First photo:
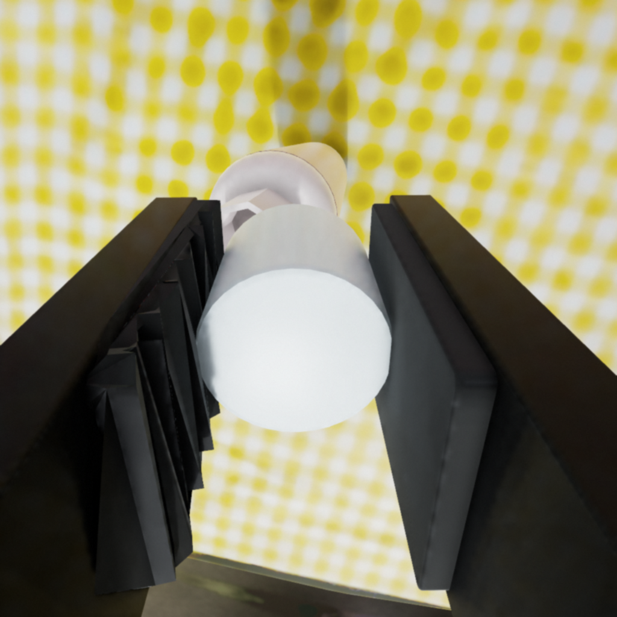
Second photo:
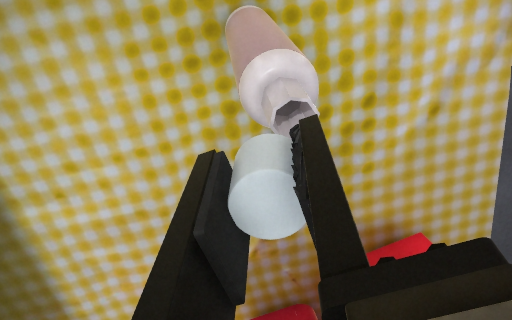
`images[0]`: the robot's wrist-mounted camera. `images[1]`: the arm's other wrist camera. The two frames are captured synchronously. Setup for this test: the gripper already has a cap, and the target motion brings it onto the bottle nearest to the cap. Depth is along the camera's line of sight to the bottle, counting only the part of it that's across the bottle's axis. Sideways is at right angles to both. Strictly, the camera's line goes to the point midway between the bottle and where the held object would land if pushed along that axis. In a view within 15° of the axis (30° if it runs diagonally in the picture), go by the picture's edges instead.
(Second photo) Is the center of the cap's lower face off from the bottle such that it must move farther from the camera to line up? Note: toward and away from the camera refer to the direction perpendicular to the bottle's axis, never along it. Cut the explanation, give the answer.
no

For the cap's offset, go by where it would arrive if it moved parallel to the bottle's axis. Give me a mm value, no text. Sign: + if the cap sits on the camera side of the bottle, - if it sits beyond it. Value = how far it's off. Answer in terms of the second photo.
-1.5

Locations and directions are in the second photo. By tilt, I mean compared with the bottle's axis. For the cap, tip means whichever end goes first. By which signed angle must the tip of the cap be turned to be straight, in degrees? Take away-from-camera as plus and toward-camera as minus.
-7°

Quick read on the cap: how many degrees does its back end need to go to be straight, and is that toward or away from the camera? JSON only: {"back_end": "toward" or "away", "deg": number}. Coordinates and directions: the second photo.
{"back_end": "away", "deg": 7}

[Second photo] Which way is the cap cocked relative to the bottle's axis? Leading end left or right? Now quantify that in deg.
8 degrees right

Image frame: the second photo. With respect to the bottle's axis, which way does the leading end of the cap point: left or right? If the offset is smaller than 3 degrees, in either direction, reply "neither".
right
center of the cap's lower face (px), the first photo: (295, 275)
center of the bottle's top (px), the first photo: (243, 248)
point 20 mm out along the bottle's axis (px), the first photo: (217, 275)
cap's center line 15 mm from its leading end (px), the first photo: (295, 317)
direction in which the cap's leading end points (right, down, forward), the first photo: [-0.02, -0.48, 0.88]
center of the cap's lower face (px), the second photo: (270, 166)
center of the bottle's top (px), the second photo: (294, 119)
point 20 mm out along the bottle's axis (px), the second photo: (306, 144)
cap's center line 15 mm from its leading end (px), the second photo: (269, 188)
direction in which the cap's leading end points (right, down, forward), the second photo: [0.03, -0.47, 0.88]
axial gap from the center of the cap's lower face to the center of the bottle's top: 22.2 mm
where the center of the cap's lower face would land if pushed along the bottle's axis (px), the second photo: (261, 137)
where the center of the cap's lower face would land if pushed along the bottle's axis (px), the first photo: (309, 244)
